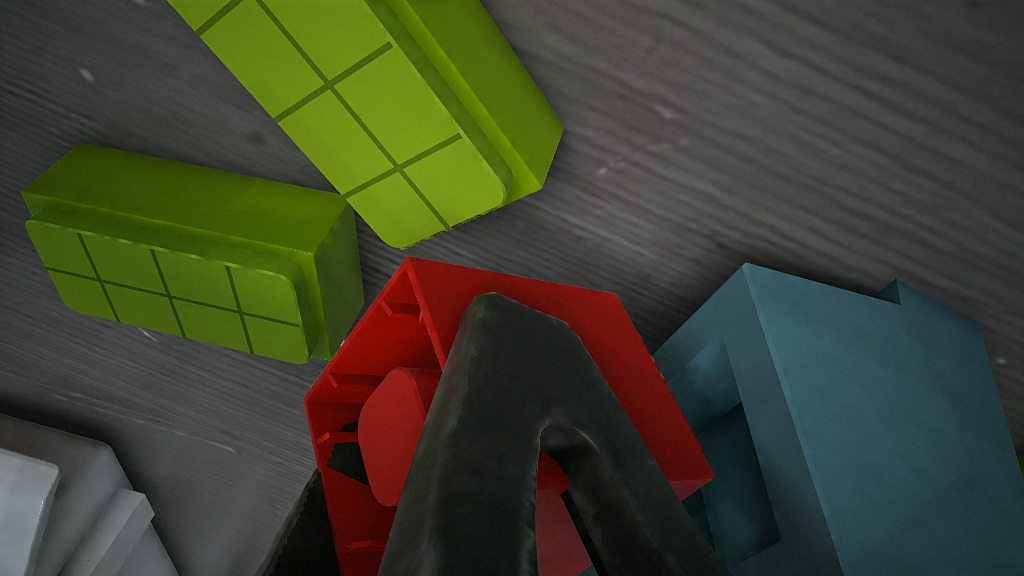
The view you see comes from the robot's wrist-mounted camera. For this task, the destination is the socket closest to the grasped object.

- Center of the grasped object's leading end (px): [615, 435]
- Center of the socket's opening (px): [683, 474]
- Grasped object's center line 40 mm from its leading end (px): [402, 436]
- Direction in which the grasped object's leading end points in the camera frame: [0.76, 0.13, 0.64]
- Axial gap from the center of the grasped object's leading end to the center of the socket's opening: 13.4 mm
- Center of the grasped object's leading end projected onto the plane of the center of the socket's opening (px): [685, 446]
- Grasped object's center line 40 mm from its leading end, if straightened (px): [369, 394]

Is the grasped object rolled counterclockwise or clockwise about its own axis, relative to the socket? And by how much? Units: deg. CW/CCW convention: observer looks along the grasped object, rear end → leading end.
Counterclockwise, 6°

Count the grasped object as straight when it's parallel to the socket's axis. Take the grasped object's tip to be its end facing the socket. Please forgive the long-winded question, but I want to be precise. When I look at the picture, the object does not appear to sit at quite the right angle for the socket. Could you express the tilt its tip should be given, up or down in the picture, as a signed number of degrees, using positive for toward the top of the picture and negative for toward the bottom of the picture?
-7°

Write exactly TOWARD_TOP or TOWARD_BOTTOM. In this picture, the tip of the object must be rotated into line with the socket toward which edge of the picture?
TOWARD_BOTTOM

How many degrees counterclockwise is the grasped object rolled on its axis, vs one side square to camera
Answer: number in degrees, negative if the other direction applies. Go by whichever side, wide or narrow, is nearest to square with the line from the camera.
31

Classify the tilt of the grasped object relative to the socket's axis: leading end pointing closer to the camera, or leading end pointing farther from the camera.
Farther

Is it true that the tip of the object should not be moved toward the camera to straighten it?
No
